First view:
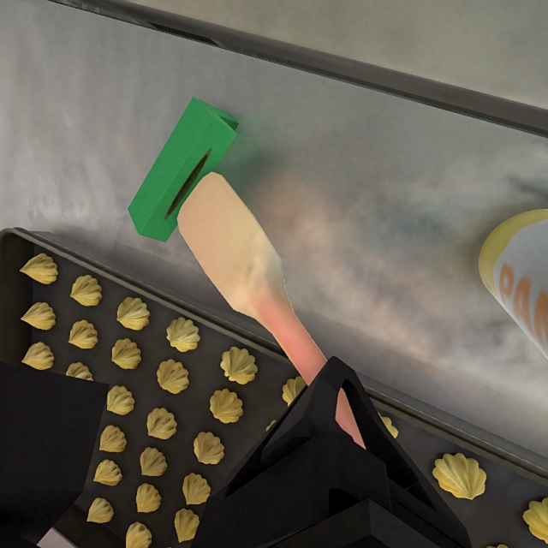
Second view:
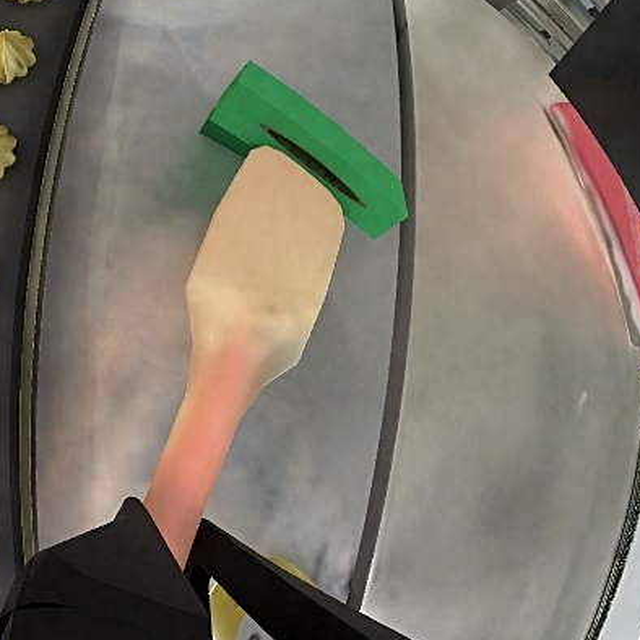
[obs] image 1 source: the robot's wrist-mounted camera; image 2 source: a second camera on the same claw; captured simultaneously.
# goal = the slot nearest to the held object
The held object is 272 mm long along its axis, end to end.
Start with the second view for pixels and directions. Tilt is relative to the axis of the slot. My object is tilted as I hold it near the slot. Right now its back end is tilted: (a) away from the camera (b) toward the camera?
a
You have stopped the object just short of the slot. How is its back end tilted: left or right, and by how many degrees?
Left, 9°
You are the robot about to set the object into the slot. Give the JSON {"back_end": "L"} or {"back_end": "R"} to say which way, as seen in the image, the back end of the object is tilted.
{"back_end": "L"}
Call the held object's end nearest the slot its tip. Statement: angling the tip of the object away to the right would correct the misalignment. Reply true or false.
false
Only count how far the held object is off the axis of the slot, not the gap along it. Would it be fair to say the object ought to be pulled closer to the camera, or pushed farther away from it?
pulled
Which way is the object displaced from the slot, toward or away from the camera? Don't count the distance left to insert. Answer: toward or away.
away
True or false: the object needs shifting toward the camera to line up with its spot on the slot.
True
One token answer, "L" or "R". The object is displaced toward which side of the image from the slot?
L
